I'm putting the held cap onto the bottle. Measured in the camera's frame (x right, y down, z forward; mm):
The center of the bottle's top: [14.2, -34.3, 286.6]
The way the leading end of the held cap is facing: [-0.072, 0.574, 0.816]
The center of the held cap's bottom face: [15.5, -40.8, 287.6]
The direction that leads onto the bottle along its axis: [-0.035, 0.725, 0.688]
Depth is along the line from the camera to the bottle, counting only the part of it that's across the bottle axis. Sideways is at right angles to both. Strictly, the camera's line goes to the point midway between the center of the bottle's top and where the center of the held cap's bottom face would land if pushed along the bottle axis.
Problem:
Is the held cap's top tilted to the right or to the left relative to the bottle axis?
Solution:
right
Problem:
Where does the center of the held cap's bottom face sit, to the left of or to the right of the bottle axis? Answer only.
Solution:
right
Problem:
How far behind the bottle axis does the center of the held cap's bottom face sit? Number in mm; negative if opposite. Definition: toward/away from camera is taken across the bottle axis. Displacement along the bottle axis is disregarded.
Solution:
5.3
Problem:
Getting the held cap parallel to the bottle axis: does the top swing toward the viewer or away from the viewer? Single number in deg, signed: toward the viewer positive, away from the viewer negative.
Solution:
-11
